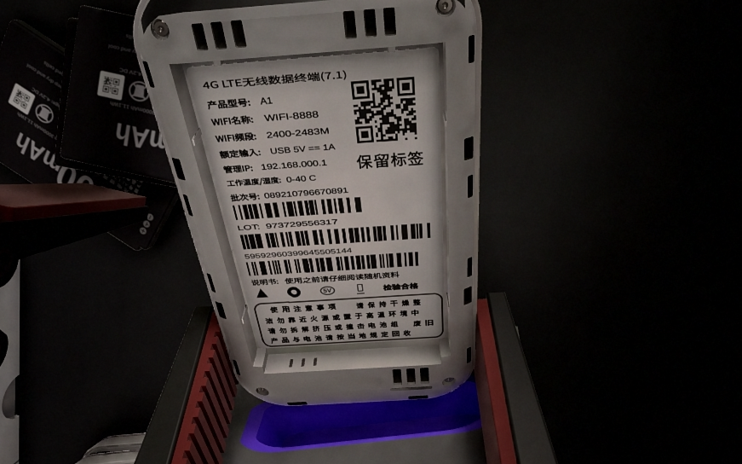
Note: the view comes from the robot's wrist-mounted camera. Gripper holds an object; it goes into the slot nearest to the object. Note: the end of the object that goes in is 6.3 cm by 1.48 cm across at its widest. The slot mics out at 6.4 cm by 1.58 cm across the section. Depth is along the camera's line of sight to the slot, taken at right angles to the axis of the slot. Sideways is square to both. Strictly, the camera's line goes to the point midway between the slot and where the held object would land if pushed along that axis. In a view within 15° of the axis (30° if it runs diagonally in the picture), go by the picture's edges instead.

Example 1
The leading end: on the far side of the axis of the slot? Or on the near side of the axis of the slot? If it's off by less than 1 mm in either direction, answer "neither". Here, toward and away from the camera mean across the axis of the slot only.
Far side
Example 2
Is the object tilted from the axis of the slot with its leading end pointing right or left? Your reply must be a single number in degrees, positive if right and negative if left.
-11
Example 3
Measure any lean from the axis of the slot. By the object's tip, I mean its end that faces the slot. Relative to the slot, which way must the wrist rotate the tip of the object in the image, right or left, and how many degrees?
Right, 11 degrees
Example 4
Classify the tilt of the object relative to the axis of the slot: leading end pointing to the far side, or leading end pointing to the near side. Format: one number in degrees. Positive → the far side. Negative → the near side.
-1
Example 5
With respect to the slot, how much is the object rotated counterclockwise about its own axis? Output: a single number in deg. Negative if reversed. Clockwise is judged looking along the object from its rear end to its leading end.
3
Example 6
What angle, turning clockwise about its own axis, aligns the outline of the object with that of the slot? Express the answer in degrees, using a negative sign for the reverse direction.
3
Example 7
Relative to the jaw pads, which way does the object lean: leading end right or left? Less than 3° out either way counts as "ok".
ok
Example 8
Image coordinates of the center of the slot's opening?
(366, 414)
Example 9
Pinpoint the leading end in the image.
(359, 391)
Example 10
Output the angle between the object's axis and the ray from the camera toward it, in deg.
43°
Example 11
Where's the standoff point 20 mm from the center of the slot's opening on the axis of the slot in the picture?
(346, 367)
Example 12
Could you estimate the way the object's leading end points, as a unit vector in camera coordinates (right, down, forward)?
[0.08, 0.80, 0.59]
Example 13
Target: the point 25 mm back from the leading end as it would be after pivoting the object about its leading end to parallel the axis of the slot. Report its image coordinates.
(333, 330)
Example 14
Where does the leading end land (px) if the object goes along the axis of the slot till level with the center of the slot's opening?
(363, 400)
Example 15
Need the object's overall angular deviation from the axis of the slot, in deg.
11°
